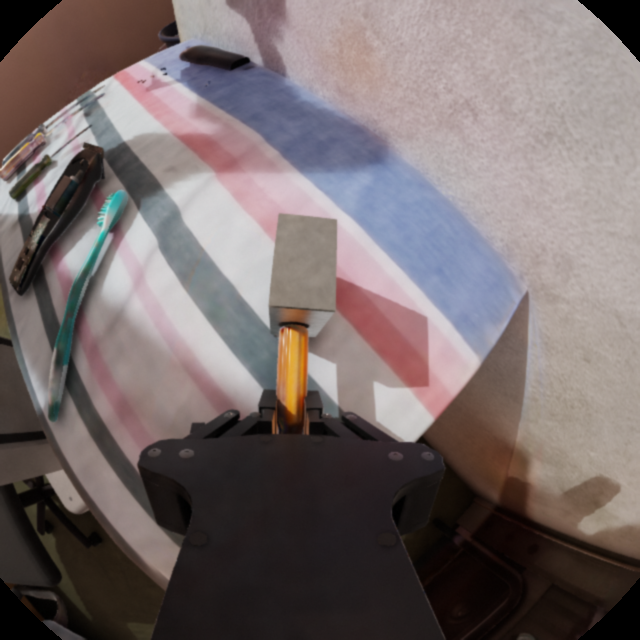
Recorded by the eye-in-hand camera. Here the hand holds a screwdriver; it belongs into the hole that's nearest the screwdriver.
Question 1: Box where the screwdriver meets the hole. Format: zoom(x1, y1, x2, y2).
zoom(240, 320, 360, 440)
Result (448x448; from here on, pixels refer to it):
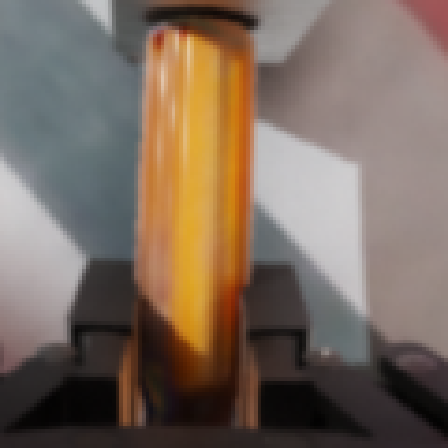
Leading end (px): (201, 22)
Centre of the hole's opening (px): (201, 20)
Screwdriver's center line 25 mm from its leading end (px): (194, 209)
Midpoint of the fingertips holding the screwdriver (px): (190, 324)
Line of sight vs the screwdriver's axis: 74°
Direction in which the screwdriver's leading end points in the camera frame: [0.02, -0.95, 0.31]
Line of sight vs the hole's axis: 77°
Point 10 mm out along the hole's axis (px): (197, 93)
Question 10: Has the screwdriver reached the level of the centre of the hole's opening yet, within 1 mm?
Yes
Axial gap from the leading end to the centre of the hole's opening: 0.9 mm
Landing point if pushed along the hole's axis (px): (202, 15)
